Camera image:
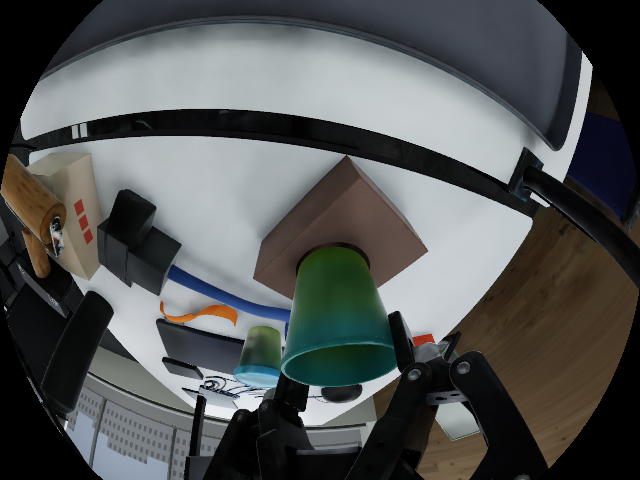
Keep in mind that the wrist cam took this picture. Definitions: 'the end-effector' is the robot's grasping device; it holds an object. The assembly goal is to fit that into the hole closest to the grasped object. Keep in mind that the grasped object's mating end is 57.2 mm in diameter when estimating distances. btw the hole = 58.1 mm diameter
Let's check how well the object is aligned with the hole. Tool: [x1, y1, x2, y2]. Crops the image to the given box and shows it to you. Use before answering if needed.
[220, 160, 440, 380]
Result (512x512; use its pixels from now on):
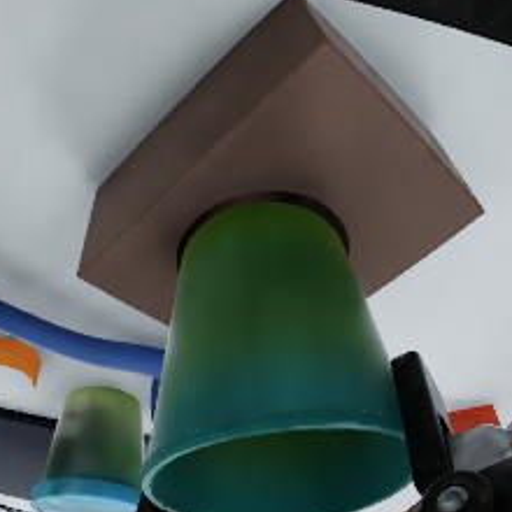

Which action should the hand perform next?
Move the object 2.8 mm away from the viewer. Then slide it straight in.

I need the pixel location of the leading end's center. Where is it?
(262, 261)

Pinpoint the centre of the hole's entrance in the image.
(264, 261)

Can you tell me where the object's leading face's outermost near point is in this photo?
(253, 199)

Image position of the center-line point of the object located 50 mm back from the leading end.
(277, 394)

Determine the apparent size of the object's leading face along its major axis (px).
158 px

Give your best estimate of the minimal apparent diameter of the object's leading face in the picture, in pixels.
113 px

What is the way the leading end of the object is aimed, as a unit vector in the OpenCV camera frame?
[-0.04, -0.58, 0.81]

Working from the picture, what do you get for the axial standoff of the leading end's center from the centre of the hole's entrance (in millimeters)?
3.2 mm

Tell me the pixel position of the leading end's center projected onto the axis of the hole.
(265, 267)

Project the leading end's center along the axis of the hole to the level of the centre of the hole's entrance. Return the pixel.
(261, 255)
